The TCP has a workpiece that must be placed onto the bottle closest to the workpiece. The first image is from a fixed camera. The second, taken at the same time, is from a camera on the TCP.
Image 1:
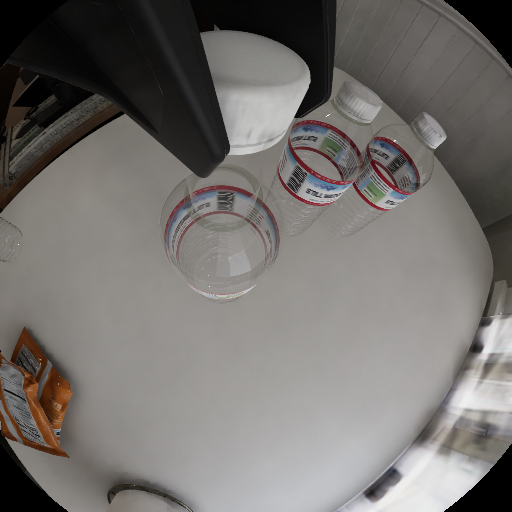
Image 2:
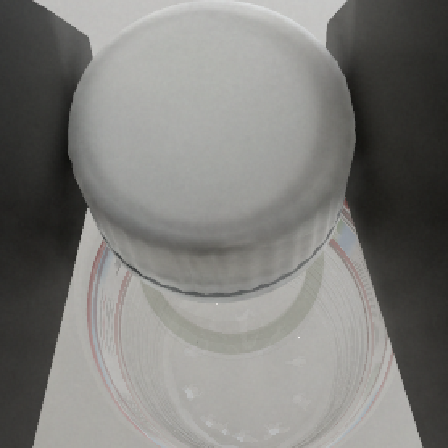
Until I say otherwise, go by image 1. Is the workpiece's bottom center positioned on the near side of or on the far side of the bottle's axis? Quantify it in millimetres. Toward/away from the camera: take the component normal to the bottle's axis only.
0.1 mm to the far side
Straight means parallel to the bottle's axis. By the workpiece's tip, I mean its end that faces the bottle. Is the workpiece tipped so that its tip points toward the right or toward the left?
Its tip points toward the left.
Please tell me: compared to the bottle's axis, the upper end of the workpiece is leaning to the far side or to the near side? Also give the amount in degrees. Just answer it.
5° to the near side
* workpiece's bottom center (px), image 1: (228, 107)
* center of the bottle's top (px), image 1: (223, 193)
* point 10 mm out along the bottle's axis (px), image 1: (224, 177)
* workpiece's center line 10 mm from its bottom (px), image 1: (235, 72)
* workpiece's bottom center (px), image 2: (214, 174)
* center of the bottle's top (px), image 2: (228, 253)
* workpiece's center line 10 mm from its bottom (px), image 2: (210, 132)
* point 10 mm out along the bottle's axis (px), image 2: (226, 237)
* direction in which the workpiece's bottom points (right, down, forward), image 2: [0.13, 0.54, 0.83]
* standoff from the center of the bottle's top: 38.4 mm
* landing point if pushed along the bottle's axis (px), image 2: (226, 253)
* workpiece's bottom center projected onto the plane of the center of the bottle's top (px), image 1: (224, 193)
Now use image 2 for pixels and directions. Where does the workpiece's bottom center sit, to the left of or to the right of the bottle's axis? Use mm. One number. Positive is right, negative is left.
-0.3
